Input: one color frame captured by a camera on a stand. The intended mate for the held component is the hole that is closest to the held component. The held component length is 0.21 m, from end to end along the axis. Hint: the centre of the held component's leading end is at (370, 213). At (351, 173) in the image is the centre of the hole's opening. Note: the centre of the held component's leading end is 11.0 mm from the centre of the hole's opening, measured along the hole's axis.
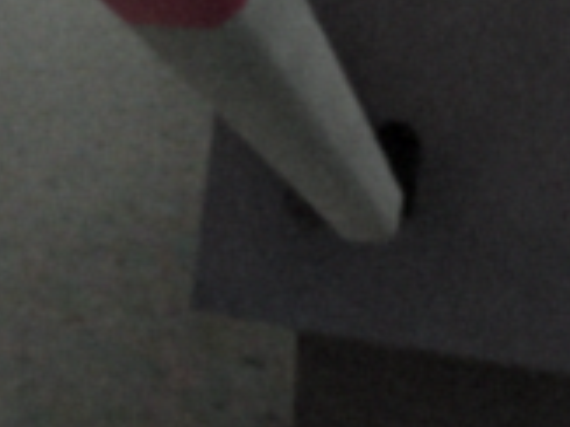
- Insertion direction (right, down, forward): [0.46, 0.05, 0.89]
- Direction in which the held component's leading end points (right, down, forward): [0.42, 0.32, 0.85]
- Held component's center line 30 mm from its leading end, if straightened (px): (239, 244)
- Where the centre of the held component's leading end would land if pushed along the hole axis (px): (396, 206)

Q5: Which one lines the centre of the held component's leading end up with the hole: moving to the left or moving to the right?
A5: Left

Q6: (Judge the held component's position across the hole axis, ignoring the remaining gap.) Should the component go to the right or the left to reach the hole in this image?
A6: The left

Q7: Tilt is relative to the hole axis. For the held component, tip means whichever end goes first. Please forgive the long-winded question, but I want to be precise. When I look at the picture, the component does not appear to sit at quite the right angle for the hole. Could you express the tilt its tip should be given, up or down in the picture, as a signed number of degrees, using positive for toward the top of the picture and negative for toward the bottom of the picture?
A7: +16.1°

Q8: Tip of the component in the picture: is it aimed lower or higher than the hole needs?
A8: lower

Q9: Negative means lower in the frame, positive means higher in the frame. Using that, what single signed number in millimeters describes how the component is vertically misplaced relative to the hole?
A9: -3 mm

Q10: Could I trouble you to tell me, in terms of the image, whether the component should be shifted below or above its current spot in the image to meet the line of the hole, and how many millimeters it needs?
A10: Above, 3 mm
